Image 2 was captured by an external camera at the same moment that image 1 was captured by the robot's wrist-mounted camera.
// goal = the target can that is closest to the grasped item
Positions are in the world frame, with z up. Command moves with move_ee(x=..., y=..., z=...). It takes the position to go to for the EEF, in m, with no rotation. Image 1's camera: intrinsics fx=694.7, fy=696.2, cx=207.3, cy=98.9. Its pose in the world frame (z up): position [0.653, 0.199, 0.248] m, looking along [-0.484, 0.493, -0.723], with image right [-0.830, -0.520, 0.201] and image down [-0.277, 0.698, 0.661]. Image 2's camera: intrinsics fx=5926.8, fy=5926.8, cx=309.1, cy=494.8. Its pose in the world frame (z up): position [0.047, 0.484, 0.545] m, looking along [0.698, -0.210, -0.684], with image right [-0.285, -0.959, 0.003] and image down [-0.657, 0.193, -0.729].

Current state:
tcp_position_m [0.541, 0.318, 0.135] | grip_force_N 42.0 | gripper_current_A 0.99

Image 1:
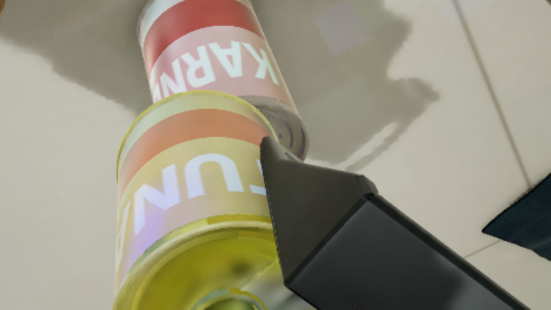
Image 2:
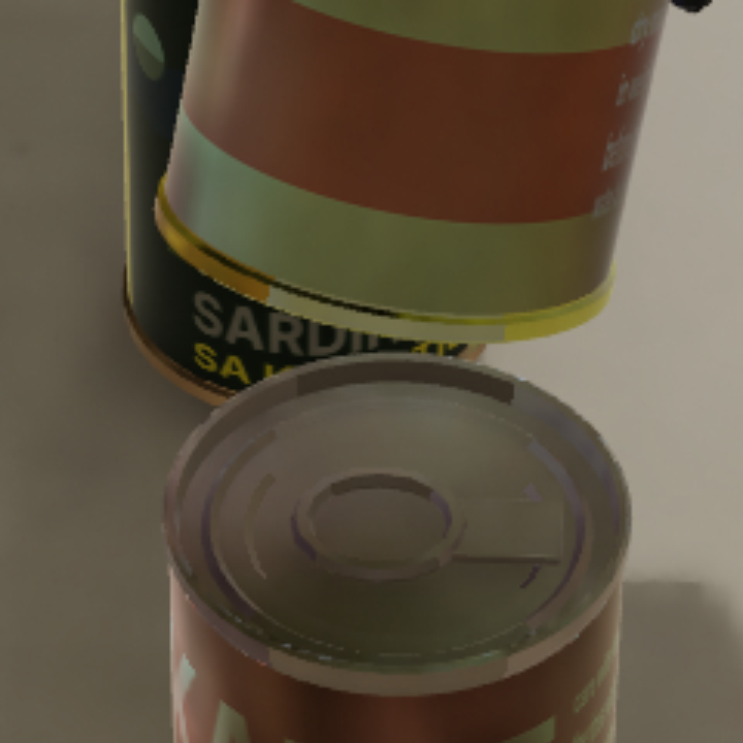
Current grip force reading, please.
42.0 N
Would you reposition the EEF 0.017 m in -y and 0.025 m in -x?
move_ee(x=0.516, y=0.301, z=0.135)
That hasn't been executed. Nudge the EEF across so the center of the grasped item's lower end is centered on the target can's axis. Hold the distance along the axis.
move_ee(x=0.517, y=0.324, z=0.135)
